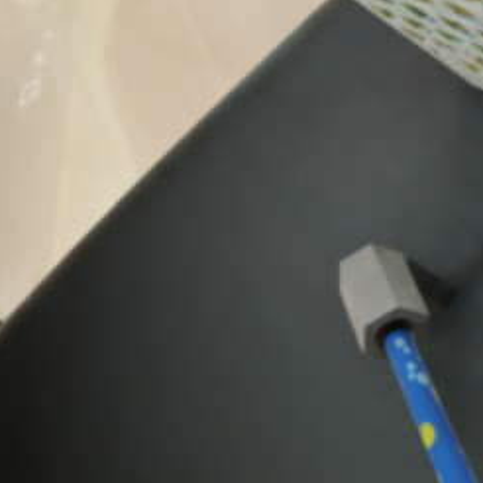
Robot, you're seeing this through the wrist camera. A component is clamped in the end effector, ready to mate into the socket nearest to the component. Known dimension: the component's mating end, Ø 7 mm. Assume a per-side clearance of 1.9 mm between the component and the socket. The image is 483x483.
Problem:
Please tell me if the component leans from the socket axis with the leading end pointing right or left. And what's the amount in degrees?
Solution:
0°
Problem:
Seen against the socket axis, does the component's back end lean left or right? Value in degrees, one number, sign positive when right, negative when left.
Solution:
0
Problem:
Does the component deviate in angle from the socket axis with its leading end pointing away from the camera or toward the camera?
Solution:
away
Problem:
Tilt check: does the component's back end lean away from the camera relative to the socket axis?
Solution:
no
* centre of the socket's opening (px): x=396, y=335
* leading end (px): x=398, y=341
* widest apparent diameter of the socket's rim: 43 px
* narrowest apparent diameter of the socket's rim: 30 px
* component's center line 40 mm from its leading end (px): x=445, y=452
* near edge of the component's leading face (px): x=393, y=331
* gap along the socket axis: 2.1 mm
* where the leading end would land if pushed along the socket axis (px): x=395, y=335
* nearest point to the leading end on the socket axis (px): x=398, y=340
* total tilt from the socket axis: 7°
